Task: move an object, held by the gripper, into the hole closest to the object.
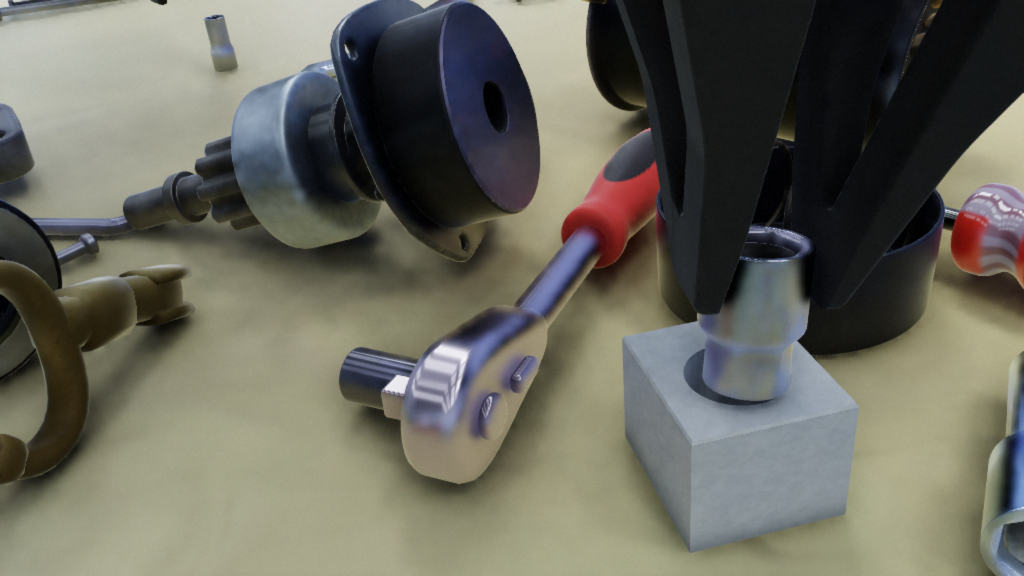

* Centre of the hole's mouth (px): x=736, y=373
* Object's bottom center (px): x=745, y=380
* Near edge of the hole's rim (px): x=734, y=405
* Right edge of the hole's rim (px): x=791, y=376
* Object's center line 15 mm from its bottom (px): x=753, y=298
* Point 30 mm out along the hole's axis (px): x=743, y=217
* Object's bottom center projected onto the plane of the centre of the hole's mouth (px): x=745, y=387

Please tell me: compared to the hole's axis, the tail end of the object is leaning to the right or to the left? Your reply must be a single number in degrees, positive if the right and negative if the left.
2

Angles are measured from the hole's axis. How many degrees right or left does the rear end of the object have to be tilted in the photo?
2° left.

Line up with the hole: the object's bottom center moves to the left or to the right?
Left

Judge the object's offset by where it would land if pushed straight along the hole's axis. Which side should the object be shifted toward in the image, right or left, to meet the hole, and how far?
Left, 1.5 mm

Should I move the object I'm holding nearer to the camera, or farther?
I should move it farther.

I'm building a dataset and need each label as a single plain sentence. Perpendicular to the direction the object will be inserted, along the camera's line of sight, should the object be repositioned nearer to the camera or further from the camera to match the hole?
It should be repositioned further from the camera.

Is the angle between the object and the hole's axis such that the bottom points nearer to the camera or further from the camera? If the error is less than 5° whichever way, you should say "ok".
Nearer
